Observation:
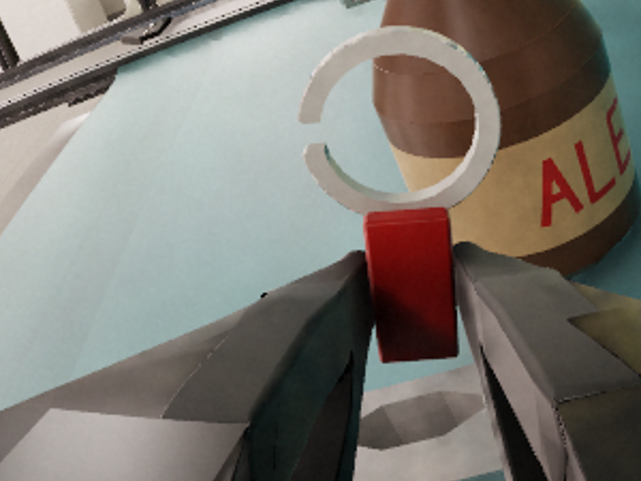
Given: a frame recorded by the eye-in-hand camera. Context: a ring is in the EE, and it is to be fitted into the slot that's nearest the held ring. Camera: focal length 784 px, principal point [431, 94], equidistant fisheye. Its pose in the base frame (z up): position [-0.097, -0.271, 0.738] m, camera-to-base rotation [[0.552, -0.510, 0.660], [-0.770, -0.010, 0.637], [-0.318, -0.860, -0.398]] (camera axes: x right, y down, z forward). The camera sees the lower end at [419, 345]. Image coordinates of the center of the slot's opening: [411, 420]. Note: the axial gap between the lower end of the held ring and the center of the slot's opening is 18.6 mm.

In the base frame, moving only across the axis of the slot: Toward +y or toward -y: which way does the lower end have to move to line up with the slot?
+y
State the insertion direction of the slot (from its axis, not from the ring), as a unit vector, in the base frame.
[0.00, 0.00, -1.00]
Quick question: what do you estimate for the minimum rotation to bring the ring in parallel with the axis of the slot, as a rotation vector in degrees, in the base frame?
[-8, -14, 0]
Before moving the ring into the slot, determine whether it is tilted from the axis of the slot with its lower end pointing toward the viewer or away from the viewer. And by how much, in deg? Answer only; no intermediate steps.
2° toward
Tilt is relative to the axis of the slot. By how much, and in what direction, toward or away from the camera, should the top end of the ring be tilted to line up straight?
2° toward the camera
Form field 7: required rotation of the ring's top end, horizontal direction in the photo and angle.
Left, 16°
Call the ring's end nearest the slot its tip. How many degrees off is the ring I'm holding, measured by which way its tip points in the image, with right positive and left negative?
-16°
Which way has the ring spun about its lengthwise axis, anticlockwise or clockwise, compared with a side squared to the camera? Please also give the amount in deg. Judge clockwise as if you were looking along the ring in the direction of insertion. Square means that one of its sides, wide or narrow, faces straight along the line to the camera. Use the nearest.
1° clockwise
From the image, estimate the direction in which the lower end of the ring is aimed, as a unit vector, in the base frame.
[-0.24, 0.14, -0.96]
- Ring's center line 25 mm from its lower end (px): [407, 223]
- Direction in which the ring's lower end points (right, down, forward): [0.07, 0.95, 0.31]
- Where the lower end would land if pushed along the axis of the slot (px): [450, 410]
